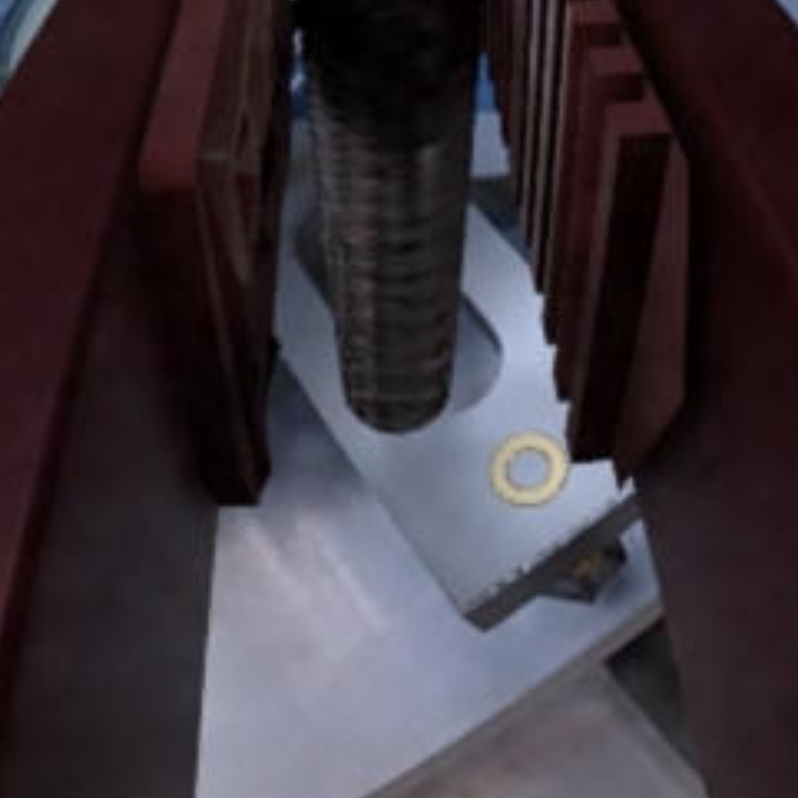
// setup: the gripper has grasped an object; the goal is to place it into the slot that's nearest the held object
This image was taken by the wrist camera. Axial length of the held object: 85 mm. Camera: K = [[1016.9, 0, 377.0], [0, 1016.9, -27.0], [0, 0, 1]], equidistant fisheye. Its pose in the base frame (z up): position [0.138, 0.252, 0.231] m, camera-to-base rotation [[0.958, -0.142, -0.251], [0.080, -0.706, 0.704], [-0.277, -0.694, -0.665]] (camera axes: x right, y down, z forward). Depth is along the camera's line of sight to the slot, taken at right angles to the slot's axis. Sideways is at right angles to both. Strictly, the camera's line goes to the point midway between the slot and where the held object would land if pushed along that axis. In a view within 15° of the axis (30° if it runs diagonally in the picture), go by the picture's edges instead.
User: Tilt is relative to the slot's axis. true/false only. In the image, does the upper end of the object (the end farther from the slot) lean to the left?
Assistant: false
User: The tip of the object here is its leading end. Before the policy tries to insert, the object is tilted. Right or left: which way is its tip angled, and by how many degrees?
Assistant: Left, 13 degrees
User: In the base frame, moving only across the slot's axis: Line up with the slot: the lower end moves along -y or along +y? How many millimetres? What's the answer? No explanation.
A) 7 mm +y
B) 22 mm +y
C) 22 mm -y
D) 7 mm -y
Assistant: B
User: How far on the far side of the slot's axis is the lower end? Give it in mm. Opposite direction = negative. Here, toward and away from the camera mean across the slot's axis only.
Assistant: -22
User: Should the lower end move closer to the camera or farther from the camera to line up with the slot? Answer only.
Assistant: Farther
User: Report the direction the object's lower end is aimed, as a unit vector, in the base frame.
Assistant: [-0.25, -0.03, -0.97]
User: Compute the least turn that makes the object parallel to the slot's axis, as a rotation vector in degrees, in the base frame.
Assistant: [2, -15, 0]
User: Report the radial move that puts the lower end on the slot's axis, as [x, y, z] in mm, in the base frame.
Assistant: [-6.5, 21.8, 0.0]
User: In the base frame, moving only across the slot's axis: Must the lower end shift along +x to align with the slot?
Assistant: No
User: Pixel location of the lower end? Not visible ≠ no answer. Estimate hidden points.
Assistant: (396, 384)
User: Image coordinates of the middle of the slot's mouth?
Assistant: (391, 295)
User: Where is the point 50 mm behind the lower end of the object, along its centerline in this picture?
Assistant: (393, 177)
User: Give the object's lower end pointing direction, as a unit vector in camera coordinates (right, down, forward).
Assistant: [0.02, 0.73, 0.69]
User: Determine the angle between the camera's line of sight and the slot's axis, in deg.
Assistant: 32 degrees
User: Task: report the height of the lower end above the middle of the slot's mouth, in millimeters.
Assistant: 15 mm
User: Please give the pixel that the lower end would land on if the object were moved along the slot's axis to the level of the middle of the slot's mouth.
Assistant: (422, 420)
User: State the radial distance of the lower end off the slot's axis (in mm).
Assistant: 23 mm
